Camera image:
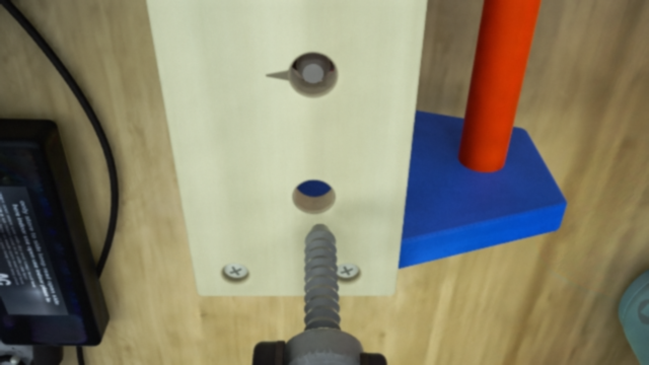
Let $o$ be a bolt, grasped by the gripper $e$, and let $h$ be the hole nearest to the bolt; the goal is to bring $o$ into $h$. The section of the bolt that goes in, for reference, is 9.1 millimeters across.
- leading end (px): [320, 230]
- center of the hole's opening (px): [313, 197]
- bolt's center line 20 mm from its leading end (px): [321, 282]
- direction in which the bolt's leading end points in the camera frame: [-0.02, -0.64, 0.77]
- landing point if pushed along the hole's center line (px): [320, 209]
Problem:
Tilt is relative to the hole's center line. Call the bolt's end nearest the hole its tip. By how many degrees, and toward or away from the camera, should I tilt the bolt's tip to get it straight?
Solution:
4 degrees, away from the camera.
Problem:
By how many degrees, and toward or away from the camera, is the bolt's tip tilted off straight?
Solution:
4 degrees, toward the camera.
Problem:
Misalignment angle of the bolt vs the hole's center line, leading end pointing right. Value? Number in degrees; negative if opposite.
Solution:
-1
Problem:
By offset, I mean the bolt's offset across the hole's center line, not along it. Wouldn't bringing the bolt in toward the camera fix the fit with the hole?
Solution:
Yes
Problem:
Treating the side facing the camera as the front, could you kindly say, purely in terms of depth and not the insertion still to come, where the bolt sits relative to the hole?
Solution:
Behind it
